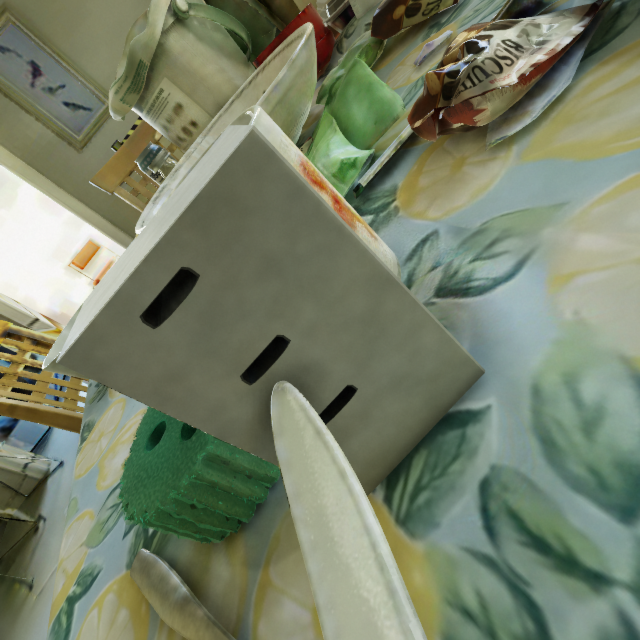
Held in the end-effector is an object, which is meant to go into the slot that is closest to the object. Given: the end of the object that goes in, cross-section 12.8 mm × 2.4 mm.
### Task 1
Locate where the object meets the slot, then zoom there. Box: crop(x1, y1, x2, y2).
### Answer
crop(140, 300, 380, 540)
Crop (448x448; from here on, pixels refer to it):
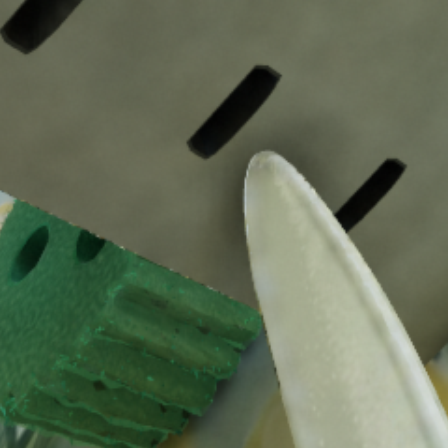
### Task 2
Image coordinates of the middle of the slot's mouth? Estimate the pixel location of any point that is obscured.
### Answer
(234, 112)
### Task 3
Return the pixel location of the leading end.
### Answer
(258, 156)
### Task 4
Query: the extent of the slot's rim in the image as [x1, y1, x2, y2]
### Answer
[190, 68, 276, 154]
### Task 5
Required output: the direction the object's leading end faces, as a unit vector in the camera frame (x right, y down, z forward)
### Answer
[-0.32, -0.45, 0.84]
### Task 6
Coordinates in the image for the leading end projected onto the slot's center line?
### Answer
(238, 121)
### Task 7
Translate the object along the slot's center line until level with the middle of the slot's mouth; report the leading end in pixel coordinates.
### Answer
(253, 146)
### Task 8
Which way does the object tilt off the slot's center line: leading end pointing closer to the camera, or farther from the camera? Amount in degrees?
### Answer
closer, 1 degree
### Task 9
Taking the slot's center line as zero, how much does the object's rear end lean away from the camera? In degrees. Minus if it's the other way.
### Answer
1
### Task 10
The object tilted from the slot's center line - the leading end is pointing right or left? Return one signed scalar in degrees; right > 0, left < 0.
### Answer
1
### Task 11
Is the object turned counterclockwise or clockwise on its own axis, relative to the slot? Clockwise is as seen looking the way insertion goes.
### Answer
clockwise
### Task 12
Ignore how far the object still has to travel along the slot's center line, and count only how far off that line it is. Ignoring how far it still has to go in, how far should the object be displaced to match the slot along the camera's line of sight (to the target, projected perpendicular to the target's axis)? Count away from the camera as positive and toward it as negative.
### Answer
-6.6 mm
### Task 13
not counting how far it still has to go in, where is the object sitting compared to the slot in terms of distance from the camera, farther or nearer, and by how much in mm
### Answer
farther, 6.6 mm
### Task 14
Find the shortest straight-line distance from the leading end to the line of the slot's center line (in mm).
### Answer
6.7 mm
